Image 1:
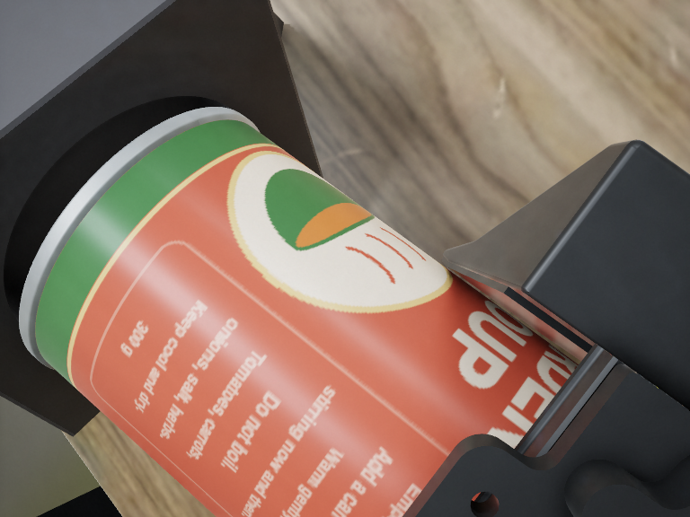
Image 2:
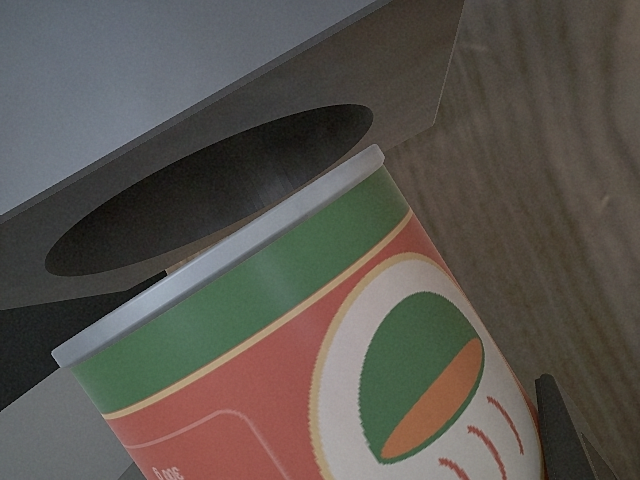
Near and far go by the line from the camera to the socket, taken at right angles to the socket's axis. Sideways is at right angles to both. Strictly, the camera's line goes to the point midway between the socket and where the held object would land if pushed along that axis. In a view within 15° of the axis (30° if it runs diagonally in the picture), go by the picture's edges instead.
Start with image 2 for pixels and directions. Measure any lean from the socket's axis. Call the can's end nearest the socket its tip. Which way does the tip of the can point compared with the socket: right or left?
Left
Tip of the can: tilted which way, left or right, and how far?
6.8° to the left
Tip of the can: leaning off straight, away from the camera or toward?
Toward
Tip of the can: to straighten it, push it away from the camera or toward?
Away
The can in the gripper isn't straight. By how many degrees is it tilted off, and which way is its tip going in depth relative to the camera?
8.3°, tip toward the camera
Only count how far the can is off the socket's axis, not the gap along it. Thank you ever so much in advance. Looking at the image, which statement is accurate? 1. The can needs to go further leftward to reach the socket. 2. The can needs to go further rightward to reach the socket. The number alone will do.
2
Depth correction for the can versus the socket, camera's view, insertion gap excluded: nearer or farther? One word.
farther
